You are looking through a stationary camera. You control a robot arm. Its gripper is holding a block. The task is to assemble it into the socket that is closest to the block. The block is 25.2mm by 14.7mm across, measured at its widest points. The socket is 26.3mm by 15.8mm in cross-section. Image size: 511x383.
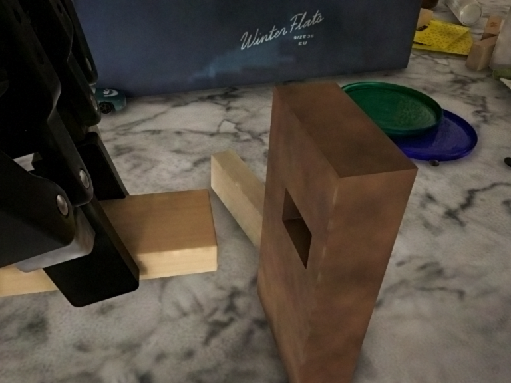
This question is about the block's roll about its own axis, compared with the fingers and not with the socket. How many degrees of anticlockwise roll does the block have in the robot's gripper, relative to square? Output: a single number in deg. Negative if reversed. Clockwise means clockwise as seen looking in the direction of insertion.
-9.9

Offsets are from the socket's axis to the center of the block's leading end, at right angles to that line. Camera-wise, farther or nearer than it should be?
Farther

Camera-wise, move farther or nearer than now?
Nearer

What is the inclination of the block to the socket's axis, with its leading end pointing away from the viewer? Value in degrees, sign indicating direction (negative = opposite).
-3.7

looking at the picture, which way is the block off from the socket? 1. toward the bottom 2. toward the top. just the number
2

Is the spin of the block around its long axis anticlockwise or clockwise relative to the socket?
clockwise

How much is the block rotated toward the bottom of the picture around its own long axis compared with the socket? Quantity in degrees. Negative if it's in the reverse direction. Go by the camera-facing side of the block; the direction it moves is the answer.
+11.0

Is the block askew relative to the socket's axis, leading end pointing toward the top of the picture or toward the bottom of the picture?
down

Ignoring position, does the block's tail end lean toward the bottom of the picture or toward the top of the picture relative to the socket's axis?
up
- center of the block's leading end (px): (212, 228)
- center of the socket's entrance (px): (295, 226)
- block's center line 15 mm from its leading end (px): (168, 233)
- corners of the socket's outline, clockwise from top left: (285, 186), (312, 235), (306, 269), (281, 220)
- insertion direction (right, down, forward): [0.96, -0.12, 0.25]
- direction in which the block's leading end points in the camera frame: [0.98, -0.09, 0.18]
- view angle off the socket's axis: 71.5°
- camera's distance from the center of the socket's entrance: 16.4 cm

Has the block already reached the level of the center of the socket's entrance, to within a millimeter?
no
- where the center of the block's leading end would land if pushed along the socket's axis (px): (289, 218)
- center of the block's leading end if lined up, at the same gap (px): (216, 238)
